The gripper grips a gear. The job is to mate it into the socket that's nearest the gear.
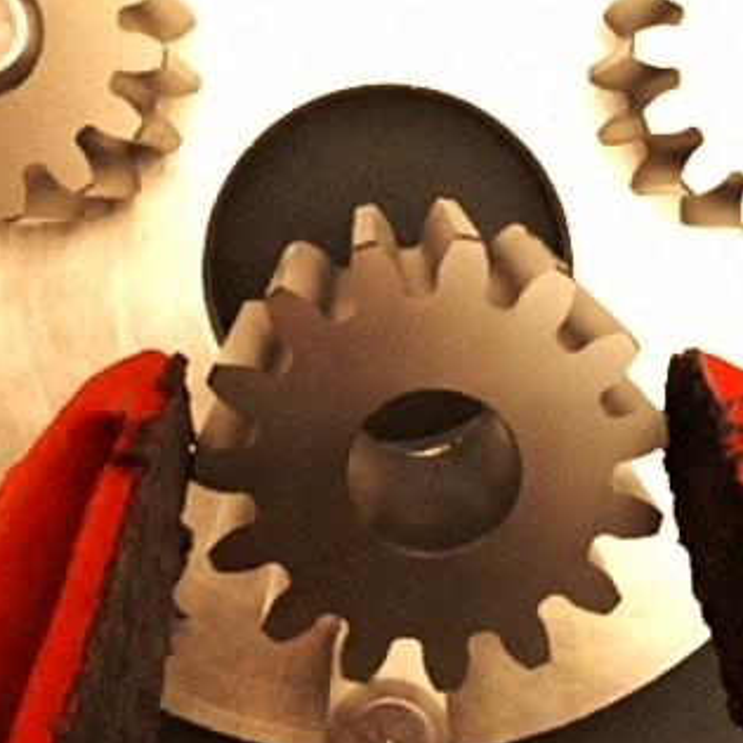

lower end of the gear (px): (418, 389)
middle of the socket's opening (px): (388, 270)
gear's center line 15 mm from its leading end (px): (426, 434)
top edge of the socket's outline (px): (388, 81)
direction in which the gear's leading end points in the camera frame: [-0.04, -0.19, 0.98]

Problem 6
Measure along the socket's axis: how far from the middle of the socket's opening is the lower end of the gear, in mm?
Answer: Unclear from nearly end-on: roughly 20 to 35 mm. A side view would settle it.
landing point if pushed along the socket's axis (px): (409, 355)

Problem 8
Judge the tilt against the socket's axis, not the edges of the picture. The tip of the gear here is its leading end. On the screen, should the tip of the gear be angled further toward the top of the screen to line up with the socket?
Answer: No

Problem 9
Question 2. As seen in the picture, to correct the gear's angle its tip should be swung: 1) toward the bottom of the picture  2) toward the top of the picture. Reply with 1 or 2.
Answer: 1

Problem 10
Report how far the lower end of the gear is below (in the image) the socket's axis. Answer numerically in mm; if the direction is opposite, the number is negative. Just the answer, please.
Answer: 11.7

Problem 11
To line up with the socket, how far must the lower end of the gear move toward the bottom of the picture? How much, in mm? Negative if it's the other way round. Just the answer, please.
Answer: -11.7
